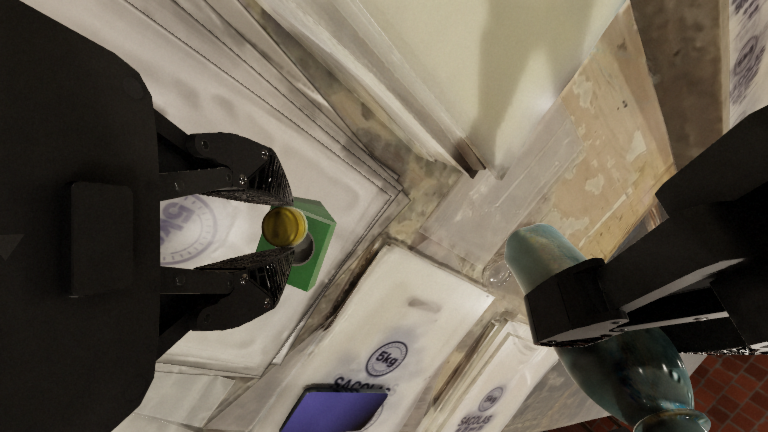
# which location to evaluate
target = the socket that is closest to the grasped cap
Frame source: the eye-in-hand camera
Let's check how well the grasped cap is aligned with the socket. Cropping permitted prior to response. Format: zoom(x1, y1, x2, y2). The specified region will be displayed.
zoom(220, 150, 380, 310)
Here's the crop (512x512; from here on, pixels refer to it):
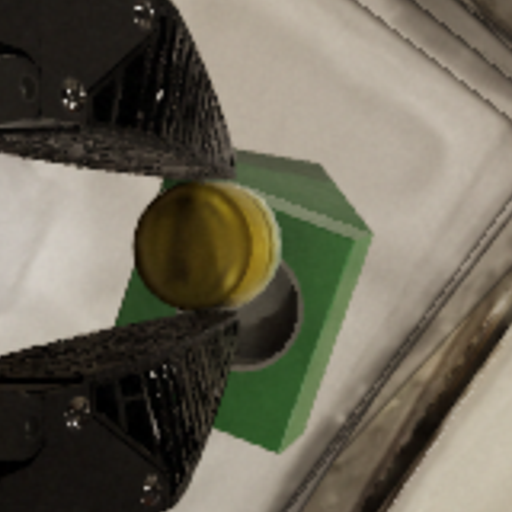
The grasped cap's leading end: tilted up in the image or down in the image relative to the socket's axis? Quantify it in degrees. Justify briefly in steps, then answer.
Leading end at (221, 245)
10 mm back along its center line: (199, 246)
If it were straight, that would be at (201, 250)
The difference has a component of 4.1 px up in the image
At about 4.7 px/mm, that's 4.1 / 4.7 = 0.9 mm
Its back end leans asin(0.9 / 10) = 5° that way, so its leading end points down in the image
Answer: 5 deg down
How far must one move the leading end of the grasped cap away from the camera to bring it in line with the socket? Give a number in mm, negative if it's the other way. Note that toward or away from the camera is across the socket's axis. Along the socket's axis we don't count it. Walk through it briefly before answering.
Leading end at (221, 245), socket at (239, 306)
Gap along the axis ≈ 13.8 mm
Pushed straight in, it lands at (245, 240)
Its miss has a component of 25.4 px closer to the camera
Scale that way ≈ 4.02 px/mm
Offset = 25.4 / 4.02 = 6.3 mm
Answer: 6.3
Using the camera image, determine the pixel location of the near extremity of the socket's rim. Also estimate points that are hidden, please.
(295, 290)
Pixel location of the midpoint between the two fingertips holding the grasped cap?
(218, 245)
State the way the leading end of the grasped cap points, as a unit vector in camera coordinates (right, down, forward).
[0.12, 0.03, 0.99]
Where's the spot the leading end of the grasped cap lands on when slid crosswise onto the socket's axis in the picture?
(214, 316)
